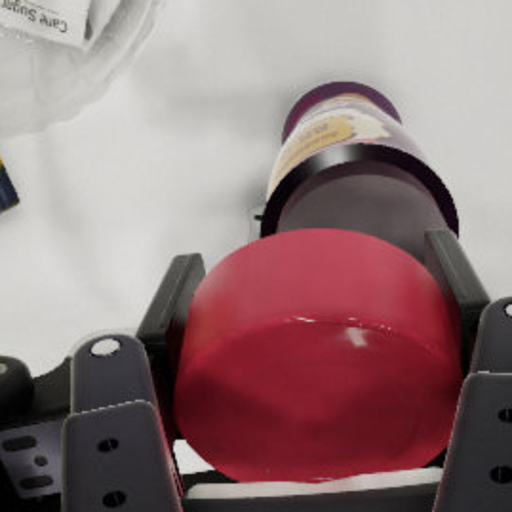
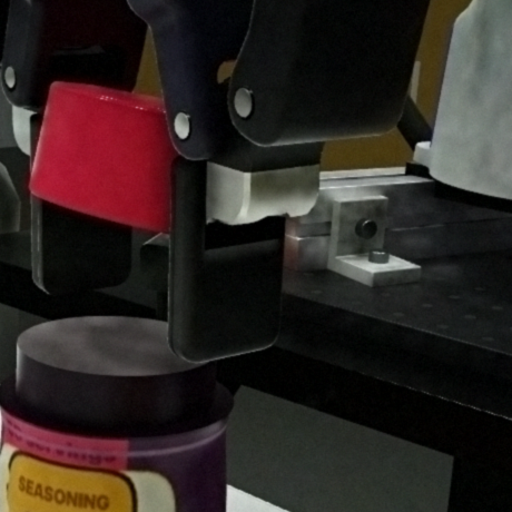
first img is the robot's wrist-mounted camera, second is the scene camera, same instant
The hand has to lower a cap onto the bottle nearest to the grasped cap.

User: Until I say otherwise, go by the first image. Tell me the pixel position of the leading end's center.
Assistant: (317, 334)

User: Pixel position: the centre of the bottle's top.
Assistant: (364, 260)

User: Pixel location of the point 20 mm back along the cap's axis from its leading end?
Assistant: (320, 416)

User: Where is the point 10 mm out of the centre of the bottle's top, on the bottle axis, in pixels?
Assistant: (367, 281)

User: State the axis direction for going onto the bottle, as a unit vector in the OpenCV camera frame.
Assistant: [-0.01, -0.38, 0.92]

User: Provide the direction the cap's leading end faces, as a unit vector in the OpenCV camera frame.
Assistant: [-0.02, -0.55, 0.83]

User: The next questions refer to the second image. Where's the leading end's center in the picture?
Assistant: (152, 216)

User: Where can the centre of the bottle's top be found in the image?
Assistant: (118, 343)

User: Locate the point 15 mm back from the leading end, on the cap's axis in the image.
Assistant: (168, 142)

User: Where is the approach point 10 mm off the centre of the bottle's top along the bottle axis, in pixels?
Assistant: (120, 298)

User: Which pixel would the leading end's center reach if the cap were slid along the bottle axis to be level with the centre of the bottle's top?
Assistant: (145, 358)

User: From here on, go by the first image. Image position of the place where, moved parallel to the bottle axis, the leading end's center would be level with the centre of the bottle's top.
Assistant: (317, 264)

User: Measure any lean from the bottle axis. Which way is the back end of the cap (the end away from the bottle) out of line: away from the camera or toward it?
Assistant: Away from the camera
